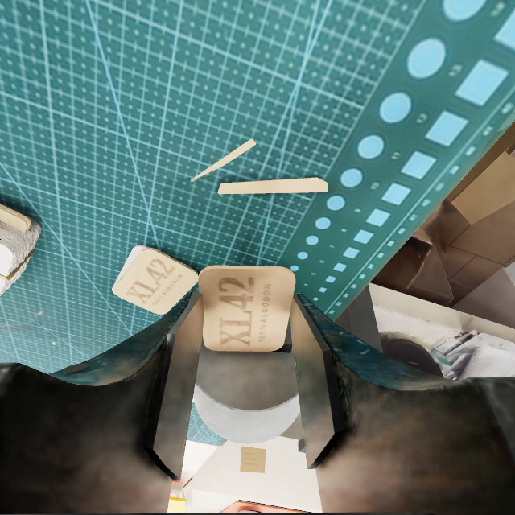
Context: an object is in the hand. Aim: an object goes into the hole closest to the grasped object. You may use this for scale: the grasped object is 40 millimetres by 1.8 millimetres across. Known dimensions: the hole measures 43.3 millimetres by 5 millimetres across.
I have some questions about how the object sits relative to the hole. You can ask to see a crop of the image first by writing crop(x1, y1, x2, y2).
crop(170, 240, 350, 420)
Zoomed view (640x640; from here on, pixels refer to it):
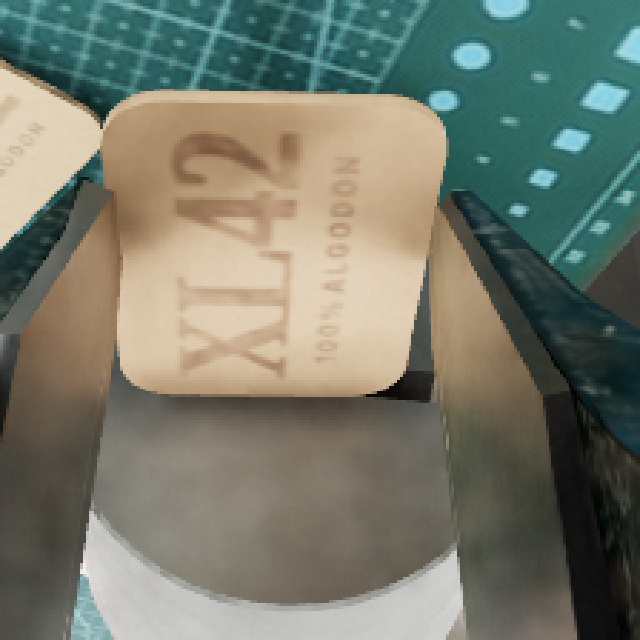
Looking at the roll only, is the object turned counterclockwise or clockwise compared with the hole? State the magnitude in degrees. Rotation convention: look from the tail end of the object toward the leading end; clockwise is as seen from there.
Counterclockwise, 5°
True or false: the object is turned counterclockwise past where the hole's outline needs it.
True
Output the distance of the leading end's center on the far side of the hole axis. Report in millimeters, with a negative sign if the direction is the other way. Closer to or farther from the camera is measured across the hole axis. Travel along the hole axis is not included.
-3.6
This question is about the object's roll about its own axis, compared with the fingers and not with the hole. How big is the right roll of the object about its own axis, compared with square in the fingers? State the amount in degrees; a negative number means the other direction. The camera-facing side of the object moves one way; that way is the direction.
1
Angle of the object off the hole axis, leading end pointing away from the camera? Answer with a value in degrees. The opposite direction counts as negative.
-2
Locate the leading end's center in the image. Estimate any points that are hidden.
(262, 390)
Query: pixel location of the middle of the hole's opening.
(290, 374)
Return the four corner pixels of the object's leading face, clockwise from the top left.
(145, 384), (377, 386), (378, 396), (144, 394)
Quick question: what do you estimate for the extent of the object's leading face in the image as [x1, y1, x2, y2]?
[144, 384, 378, 396]
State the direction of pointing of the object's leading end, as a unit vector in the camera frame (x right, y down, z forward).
[-0.06, 0.74, 0.67]
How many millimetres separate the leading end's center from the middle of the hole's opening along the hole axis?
1.3 mm
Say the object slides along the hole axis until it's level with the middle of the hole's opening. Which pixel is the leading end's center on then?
(262, 395)
